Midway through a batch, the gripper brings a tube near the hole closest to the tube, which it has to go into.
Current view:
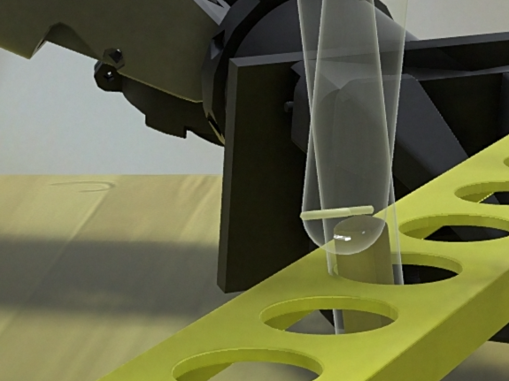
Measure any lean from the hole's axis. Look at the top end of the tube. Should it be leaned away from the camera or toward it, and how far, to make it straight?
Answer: Toward the camera, 9 degrees

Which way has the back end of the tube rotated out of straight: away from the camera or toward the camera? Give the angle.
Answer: Away from the camera, 9°

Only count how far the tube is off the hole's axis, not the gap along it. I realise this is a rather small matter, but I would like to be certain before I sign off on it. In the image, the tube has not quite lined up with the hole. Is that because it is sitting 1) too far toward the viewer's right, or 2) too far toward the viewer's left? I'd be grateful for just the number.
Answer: 1

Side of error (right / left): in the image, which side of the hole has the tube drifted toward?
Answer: Right

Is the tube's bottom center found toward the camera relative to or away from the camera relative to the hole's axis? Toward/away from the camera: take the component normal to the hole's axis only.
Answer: away

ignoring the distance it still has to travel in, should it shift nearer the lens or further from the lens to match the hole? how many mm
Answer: nearer the lens, 2 mm

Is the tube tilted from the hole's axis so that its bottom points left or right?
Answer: left

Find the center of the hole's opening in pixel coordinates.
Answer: (329, 315)

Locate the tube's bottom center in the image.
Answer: (340, 254)

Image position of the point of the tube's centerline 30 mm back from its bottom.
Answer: (358, 73)

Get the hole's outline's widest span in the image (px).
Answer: 139 px

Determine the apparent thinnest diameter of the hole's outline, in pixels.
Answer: 39 px

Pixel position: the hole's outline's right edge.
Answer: (398, 315)

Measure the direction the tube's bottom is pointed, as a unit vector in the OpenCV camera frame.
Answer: [-0.09, 0.99, 0.10]

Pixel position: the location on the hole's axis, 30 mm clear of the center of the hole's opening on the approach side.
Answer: (328, 138)

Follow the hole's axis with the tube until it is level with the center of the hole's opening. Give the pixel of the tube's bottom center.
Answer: (340, 312)

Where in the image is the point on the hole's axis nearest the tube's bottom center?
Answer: (328, 257)
